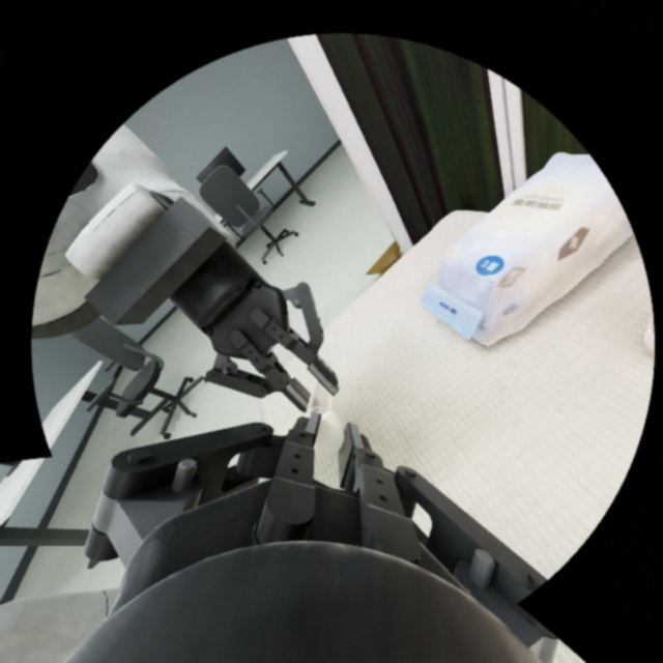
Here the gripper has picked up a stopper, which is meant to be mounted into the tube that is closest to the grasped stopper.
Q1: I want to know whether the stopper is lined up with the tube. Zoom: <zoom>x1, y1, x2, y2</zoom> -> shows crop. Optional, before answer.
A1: <zoom>270, 370, 380, 480</zoom>
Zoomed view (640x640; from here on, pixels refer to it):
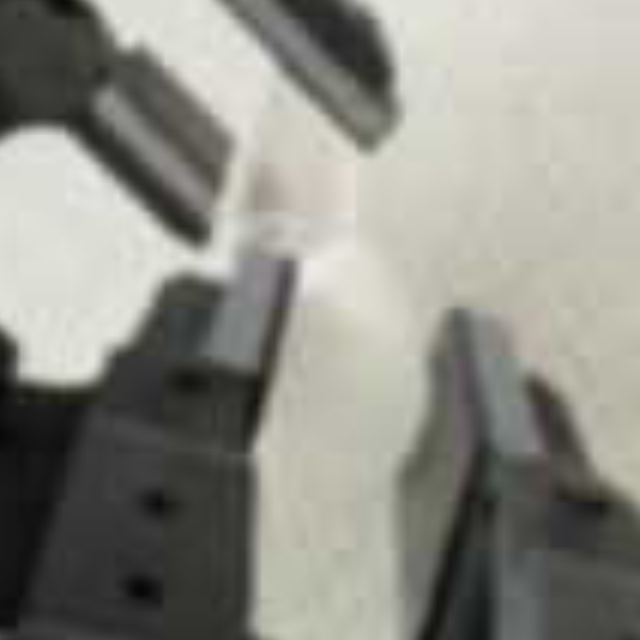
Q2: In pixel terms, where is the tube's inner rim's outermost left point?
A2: (207, 285)
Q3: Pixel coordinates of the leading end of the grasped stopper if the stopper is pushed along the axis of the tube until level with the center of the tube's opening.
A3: (346, 297)
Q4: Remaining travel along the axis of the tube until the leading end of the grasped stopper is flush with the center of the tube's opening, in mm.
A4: 2 mm
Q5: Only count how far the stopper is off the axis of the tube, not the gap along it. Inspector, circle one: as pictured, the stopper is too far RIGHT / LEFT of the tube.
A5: Right
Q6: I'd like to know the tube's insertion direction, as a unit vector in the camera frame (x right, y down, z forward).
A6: [0.01, -0.08, 1.00]
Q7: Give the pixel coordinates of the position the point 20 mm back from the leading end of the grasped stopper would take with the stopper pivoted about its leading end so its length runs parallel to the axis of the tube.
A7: (343, 385)
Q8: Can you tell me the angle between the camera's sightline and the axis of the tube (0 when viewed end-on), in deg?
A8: 24.9
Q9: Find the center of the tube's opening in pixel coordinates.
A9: (275, 292)
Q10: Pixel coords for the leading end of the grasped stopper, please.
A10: (346, 305)
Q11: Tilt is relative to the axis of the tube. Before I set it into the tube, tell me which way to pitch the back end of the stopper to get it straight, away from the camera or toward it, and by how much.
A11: Away from the camera by 7.3°
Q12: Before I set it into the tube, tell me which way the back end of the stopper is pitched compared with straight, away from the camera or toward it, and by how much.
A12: Toward the camera by 7.3°
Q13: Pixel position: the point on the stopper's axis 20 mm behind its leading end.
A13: (343, 363)
